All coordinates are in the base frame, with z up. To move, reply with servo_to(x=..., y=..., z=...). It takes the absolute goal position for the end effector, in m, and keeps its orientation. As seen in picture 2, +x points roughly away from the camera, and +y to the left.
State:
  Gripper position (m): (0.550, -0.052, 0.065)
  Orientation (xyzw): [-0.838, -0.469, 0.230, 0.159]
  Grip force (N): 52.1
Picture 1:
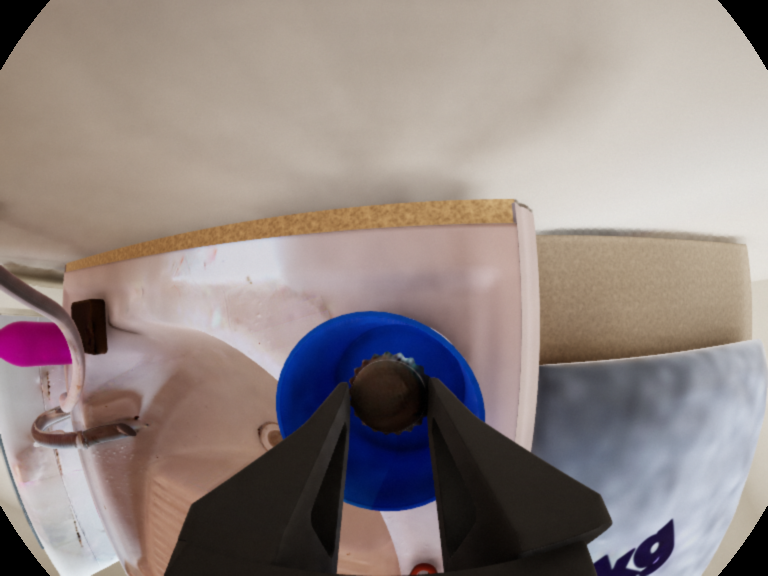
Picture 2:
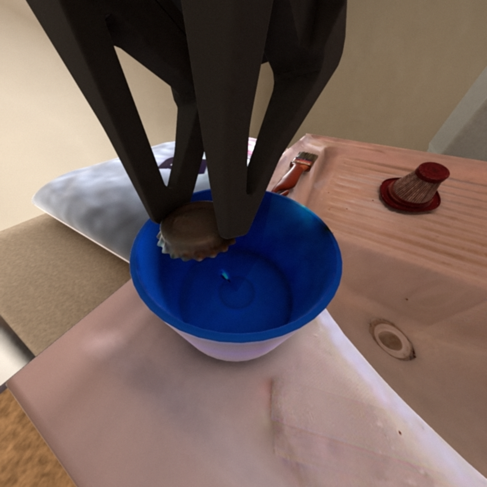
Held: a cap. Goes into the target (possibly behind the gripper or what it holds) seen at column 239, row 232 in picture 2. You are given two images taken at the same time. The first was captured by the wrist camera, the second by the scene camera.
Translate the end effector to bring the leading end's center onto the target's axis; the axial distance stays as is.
servo_to(x=0.559, y=-0.068, z=0.065)
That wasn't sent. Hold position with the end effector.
servo_to(x=0.550, y=-0.052, z=0.065)
